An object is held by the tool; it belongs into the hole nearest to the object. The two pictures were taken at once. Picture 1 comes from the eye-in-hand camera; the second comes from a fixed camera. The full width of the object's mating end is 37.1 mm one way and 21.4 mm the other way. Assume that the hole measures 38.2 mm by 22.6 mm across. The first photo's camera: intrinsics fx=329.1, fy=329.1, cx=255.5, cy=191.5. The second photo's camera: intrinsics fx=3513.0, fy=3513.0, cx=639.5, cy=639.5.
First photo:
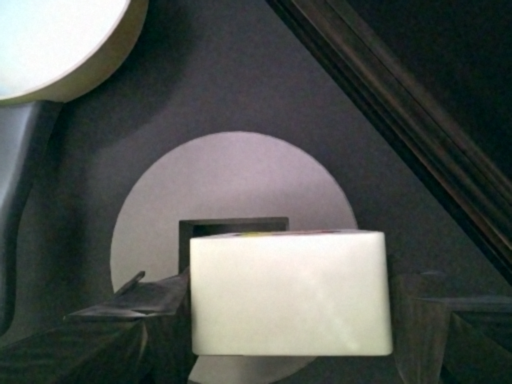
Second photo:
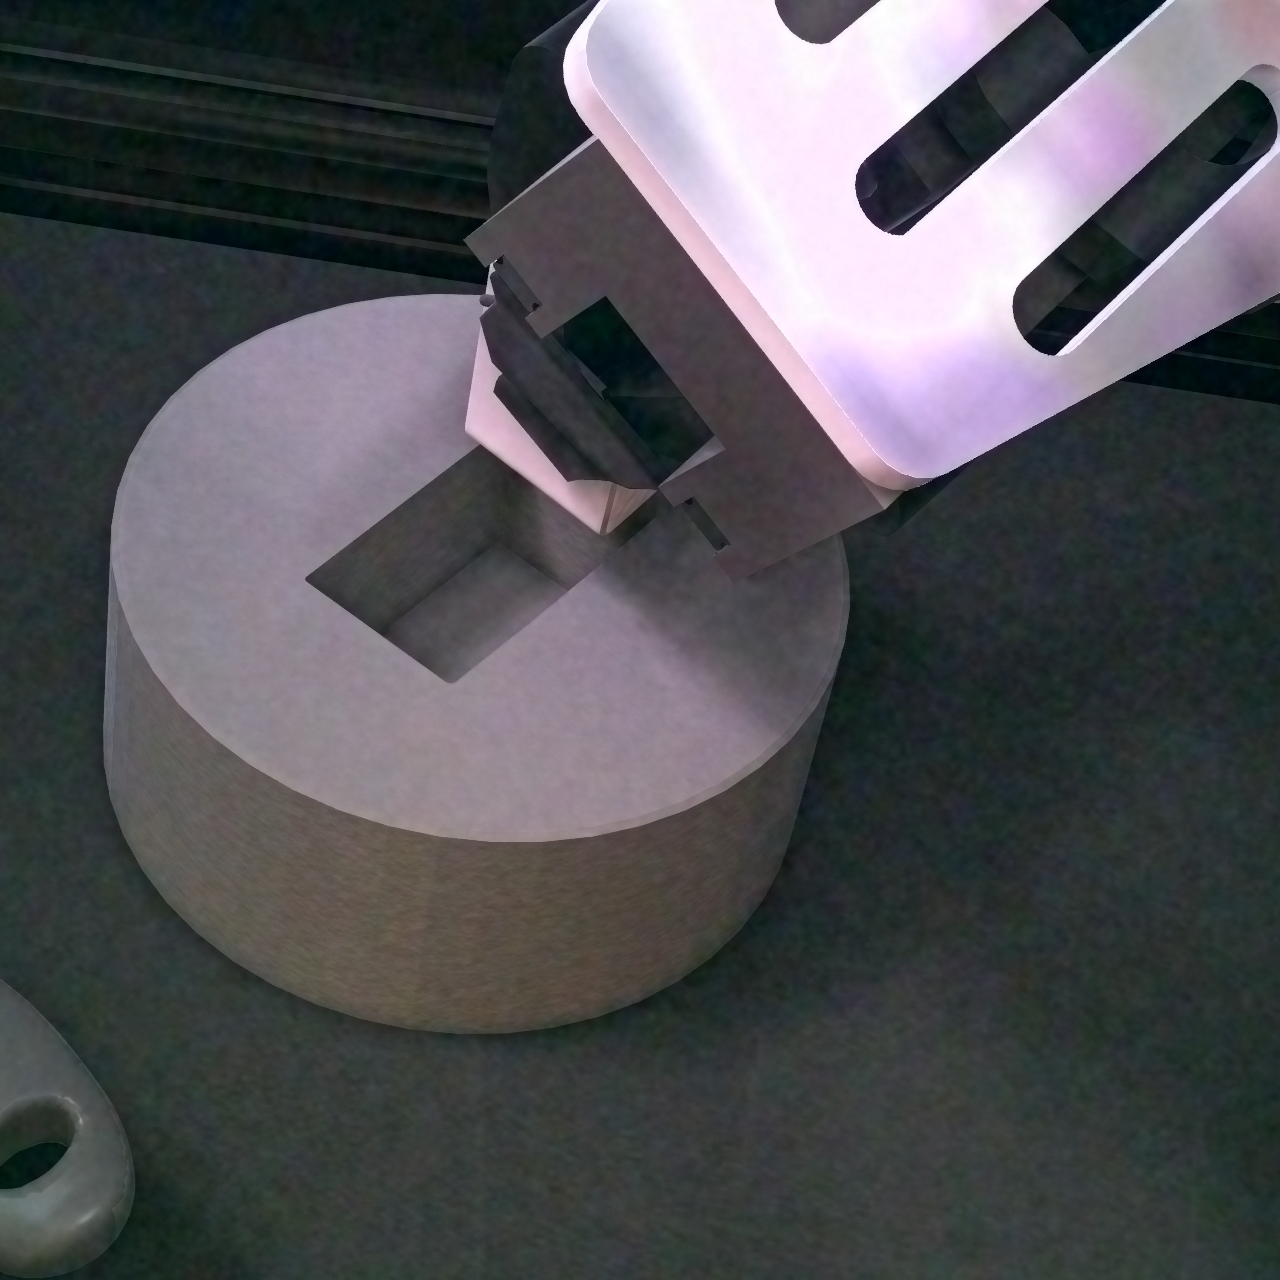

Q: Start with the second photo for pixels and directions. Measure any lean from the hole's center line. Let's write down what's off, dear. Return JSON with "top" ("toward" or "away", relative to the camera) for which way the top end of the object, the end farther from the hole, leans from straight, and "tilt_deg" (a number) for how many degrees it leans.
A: {"top": "toward", "tilt_deg": 7}
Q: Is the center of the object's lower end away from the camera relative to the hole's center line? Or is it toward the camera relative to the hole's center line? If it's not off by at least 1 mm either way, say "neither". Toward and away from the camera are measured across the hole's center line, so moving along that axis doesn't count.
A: Away
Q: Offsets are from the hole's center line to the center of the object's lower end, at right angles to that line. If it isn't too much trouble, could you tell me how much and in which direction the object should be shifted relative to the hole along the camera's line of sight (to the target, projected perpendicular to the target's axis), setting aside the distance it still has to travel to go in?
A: 12.6 mm toward the camera
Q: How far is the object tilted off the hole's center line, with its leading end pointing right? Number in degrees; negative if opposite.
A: -2
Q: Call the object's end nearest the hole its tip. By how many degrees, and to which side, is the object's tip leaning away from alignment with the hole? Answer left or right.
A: 2 degrees, left
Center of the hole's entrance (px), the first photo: (234, 251)
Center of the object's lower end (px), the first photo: (291, 266)
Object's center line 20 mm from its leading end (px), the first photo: (290, 278)
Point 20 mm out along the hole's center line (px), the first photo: (226, 251)
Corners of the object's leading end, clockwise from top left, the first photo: (228, 233), (352, 228), (357, 302), (230, 303)
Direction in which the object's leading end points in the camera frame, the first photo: [0.12, 0.09, 0.99]
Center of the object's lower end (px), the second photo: (632, 403)
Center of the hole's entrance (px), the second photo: (485, 546)
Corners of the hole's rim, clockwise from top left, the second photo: (303, 579), (517, 415), (662, 514), (452, 686)
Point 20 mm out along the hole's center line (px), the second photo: (504, 425)
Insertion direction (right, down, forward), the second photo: [-0.14, 0.66, 0.74]
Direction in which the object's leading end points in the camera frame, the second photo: [-0.15, 0.56, 0.81]
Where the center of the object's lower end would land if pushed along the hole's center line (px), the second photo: (615, 490)
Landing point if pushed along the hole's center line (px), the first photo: (288, 264)
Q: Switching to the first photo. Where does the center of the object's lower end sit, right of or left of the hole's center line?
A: Right
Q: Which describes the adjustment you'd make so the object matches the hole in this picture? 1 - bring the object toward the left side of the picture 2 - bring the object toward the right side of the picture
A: 1
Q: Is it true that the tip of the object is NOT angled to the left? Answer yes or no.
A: yes
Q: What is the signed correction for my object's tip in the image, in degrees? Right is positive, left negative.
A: -5°
